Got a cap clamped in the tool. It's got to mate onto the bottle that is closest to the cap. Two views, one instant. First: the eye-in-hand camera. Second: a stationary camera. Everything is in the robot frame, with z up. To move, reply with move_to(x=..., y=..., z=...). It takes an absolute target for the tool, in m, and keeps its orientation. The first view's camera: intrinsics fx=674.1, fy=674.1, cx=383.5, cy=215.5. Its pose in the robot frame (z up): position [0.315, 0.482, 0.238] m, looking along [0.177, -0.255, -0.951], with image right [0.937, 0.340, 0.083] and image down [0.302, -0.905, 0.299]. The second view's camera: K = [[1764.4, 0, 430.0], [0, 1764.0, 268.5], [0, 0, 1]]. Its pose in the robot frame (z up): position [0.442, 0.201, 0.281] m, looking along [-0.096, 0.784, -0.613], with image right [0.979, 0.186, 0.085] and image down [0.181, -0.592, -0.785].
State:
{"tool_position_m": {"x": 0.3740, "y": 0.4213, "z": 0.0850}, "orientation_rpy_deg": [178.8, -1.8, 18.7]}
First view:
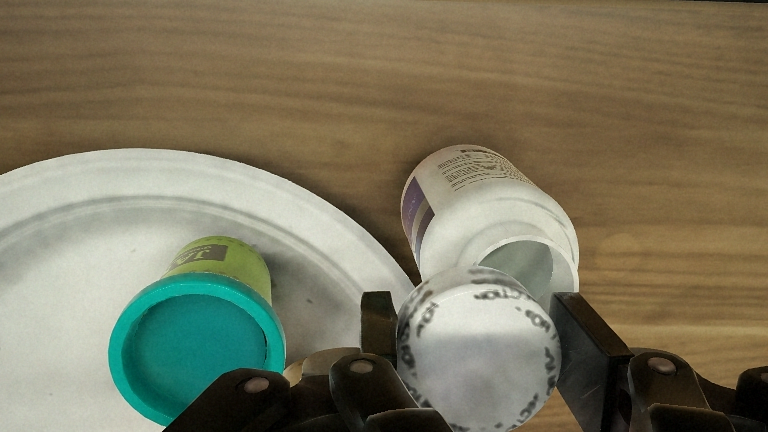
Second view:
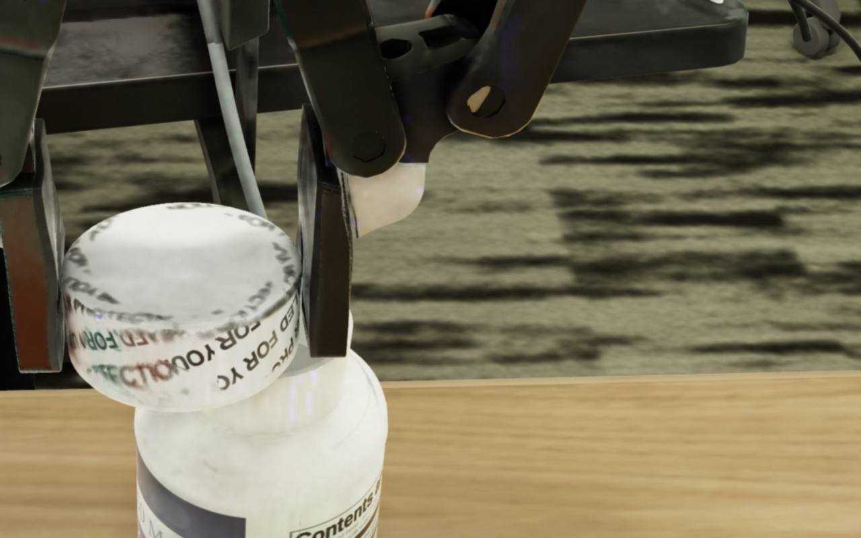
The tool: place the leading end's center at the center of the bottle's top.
move_to(x=0.3844, y=0.4356, z=0.0819)

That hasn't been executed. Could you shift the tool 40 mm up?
move_to(x=0.3740, y=0.4213, z=0.1250)

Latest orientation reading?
[178.8, -1.8, 18.7]
